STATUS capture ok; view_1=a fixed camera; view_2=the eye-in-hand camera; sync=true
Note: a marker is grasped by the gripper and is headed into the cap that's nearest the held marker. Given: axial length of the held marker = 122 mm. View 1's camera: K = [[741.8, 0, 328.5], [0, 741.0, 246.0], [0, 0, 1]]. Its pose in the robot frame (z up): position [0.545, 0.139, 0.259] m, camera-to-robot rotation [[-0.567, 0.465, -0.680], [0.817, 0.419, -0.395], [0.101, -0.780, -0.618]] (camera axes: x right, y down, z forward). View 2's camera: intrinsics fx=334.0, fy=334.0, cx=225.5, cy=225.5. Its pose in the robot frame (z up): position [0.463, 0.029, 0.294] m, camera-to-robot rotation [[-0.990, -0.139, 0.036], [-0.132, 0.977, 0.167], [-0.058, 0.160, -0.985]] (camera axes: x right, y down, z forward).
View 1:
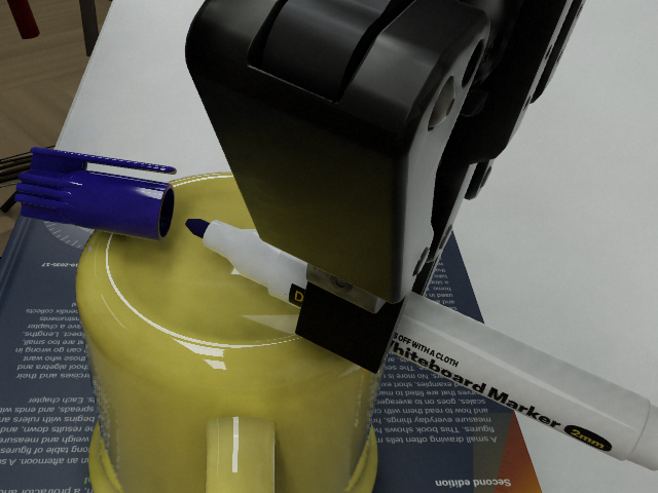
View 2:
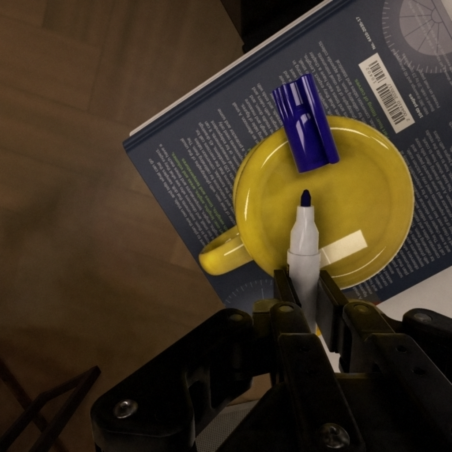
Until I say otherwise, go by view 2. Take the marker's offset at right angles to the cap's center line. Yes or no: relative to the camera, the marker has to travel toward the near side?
No
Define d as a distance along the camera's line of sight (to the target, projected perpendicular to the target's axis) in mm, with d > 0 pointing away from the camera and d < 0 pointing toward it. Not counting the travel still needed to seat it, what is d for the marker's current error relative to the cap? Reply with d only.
-5.3
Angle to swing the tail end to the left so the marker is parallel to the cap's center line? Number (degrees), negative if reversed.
-20
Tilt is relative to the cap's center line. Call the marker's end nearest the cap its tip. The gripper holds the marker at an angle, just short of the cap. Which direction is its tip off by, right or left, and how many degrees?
Right, 20 degrees
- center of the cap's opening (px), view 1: (166, 212)
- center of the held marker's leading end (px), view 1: (186, 221)
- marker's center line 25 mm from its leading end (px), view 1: (271, 261)
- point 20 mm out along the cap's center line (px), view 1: (241, 225)
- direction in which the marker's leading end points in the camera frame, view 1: [-0.88, -0.40, 0.26]
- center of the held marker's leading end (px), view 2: (306, 189)
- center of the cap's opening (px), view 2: (315, 167)
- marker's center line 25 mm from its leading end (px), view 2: (304, 243)
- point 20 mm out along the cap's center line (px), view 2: (328, 209)
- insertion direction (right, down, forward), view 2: [-0.35, -0.93, -0.15]
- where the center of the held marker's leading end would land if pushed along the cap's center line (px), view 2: (301, 173)
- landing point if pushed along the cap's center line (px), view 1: (157, 216)
